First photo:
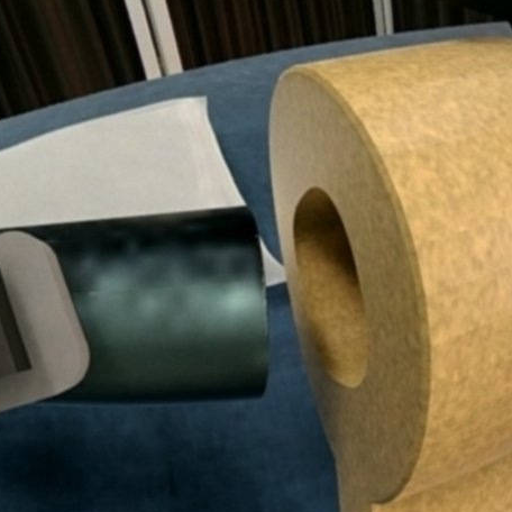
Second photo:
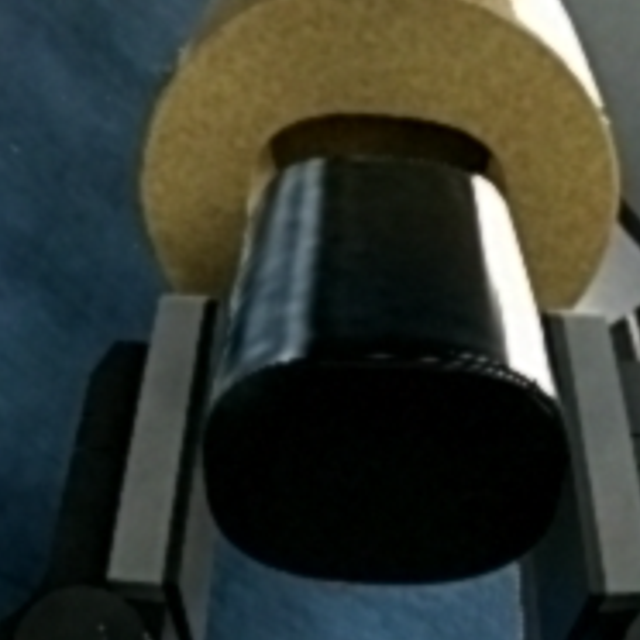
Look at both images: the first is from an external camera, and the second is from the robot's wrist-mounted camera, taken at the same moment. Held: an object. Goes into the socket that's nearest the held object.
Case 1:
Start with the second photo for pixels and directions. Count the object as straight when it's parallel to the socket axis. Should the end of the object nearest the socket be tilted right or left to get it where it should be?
right
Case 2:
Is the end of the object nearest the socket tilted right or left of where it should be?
left
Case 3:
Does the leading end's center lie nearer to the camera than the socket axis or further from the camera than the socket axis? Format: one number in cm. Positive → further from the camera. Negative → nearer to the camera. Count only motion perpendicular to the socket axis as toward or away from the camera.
-0.1
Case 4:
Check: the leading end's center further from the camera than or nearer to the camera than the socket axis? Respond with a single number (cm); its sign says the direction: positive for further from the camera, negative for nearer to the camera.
-0.1
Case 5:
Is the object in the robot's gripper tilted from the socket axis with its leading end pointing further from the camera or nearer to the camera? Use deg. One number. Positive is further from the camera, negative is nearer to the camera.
7
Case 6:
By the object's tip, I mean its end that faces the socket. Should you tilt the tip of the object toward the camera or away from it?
toward
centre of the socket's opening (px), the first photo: (324,289)
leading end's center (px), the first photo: (251,303)
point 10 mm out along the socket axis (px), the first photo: (269,302)
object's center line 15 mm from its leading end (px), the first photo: (164,309)
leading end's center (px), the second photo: (378,258)
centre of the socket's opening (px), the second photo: (377,212)
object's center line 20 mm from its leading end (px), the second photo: (380,332)
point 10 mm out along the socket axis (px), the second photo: (375,248)
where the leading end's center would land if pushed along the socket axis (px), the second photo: (380,209)
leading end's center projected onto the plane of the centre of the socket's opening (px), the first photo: (324,286)
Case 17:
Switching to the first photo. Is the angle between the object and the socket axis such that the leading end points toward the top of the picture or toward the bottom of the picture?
down
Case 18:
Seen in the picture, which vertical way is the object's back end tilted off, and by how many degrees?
Up, 7°
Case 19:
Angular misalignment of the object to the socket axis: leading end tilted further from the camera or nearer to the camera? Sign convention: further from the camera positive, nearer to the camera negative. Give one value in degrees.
2
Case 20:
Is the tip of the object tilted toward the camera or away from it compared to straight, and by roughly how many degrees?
Away from the camera, 2°
